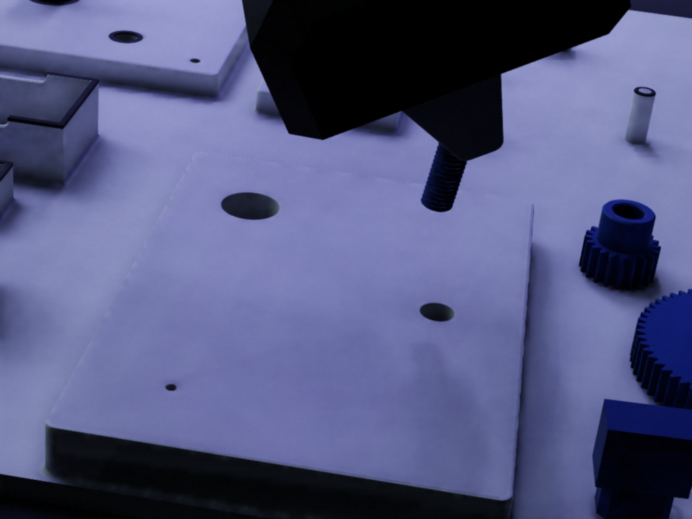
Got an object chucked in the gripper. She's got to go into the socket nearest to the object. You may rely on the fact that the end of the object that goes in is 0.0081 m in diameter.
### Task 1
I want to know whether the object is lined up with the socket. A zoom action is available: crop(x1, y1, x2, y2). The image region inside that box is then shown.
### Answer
crop(290, 100, 530, 340)
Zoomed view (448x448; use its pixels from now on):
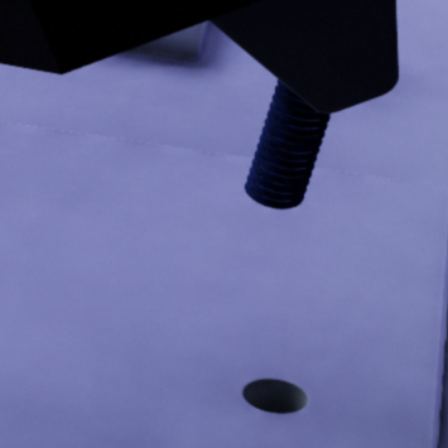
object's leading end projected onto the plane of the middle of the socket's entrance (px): (246, 390)
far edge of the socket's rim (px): (277, 379)
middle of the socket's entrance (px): (275, 395)
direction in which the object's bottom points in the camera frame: [-0.23, 0.80, 0.56]
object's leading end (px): (273, 193)

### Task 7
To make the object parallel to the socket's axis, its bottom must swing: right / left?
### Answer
right

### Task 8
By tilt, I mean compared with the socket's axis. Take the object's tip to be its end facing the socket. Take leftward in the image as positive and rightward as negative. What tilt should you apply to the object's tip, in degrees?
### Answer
-8°

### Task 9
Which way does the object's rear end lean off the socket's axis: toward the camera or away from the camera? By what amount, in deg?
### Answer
5° toward

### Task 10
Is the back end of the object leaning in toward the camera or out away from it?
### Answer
toward
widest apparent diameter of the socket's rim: 64 px
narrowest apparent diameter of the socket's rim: 33 px
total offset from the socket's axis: 0.0041 m
